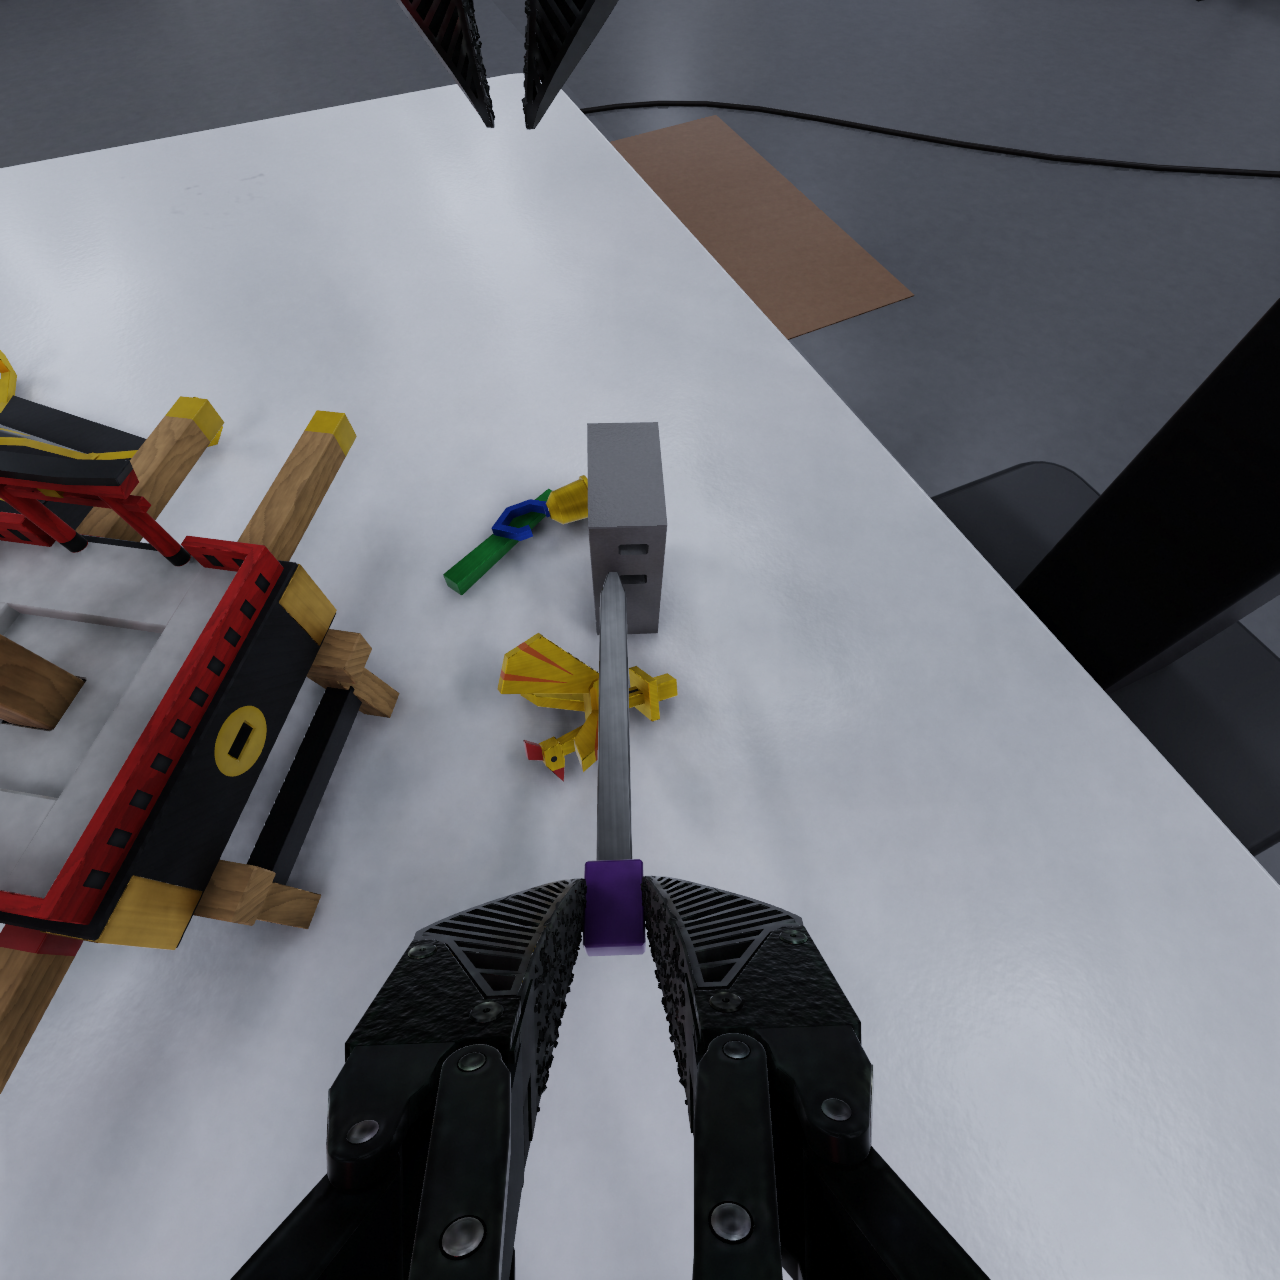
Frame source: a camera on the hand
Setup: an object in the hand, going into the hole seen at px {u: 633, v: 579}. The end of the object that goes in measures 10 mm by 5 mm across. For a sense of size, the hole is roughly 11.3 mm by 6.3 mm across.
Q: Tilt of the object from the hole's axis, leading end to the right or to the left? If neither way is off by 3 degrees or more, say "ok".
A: ok
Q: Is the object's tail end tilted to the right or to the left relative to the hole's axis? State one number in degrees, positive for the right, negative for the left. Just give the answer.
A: -1.0
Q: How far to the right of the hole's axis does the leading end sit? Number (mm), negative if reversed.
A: -7.8
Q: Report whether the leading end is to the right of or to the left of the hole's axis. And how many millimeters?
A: Left, 7.8 mm
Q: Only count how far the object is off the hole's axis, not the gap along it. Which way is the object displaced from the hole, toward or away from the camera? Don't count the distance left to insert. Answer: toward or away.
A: toward
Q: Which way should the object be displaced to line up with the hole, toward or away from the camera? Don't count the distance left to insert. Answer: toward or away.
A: away
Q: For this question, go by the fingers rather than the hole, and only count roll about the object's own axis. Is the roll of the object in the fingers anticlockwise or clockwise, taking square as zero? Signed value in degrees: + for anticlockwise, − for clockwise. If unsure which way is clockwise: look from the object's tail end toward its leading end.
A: +1.3
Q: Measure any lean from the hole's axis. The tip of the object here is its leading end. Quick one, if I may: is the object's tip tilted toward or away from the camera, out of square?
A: Away
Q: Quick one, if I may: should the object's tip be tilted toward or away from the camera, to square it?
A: Toward
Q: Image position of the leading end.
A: [613, 575]
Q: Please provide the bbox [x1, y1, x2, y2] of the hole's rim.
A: [618, 574, 647, 584]
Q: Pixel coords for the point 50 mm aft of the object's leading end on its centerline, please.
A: [613, 678]
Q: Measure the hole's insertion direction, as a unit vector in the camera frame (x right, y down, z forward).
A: [-0.05, -0.87, 0.50]
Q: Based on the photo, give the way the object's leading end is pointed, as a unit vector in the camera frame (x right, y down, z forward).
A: [-0.03, -0.78, 0.63]
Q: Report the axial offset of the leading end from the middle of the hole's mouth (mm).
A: 1.1 mm
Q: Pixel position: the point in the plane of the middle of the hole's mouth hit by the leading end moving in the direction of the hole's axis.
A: [613, 573]
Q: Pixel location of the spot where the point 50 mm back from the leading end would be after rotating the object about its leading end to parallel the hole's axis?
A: [617, 689]
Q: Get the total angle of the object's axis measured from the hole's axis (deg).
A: 9.1 degrees
